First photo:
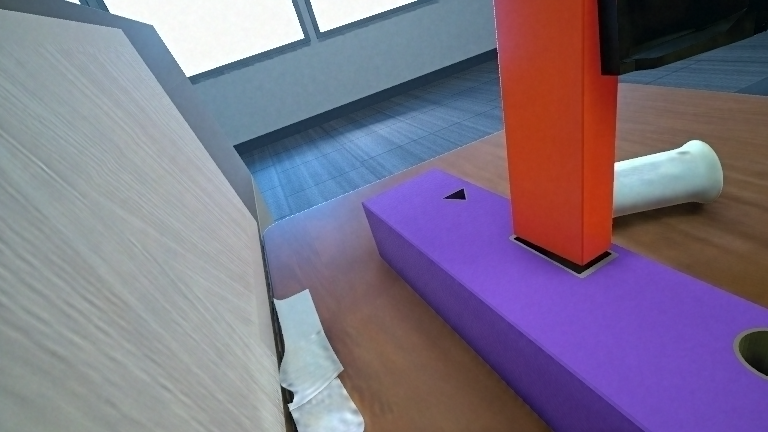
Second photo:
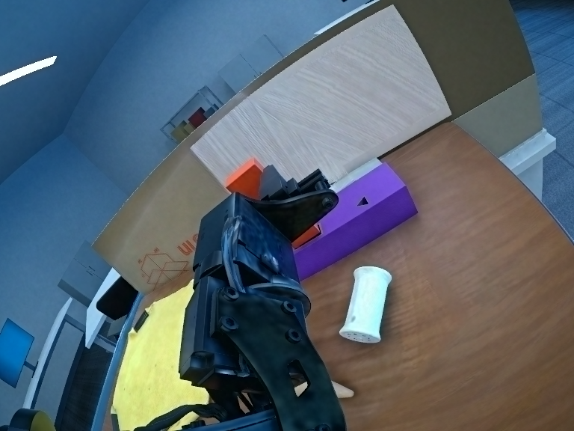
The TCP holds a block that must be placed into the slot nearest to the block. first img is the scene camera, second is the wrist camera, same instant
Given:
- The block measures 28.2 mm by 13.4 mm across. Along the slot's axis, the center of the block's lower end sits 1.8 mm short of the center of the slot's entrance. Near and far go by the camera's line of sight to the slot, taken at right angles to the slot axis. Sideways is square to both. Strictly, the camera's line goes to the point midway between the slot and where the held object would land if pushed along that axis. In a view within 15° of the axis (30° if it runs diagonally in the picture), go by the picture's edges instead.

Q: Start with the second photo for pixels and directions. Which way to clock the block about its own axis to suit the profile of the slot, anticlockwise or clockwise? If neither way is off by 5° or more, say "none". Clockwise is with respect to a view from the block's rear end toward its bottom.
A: none
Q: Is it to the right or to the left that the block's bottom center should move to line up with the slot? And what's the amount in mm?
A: 0.1 mm right
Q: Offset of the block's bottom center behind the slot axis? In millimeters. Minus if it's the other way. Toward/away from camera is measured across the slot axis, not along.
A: -0.1
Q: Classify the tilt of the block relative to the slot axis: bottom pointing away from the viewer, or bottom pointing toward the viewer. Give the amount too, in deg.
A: 3.6° away
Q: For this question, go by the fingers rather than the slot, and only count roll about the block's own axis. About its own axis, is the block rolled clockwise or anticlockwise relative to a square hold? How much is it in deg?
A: 1.1° anticlockwise
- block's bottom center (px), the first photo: [558, 241]
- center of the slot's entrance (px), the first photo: [558, 245]
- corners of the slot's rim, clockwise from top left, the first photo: [512, 238], [542, 221], [612, 253], [579, 274]
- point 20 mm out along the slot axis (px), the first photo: [554, 193]
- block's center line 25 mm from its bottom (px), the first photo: [557, 172]
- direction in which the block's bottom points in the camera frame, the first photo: [0.22, 0.87, 0.44]
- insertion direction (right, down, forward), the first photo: [0.28, 0.84, 0.46]
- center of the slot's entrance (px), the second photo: [306, 237]
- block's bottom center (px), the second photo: [305, 236]
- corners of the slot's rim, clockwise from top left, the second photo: [293, 239], [318, 224], [321, 234], [294, 249]
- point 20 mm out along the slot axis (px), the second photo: [293, 223]
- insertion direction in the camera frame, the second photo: [0.60, 0.62, 0.51]
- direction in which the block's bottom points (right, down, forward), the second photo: [0.59, 0.58, 0.56]
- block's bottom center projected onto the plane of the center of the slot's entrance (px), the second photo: [306, 237]
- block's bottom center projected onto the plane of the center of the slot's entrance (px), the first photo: [559, 245]
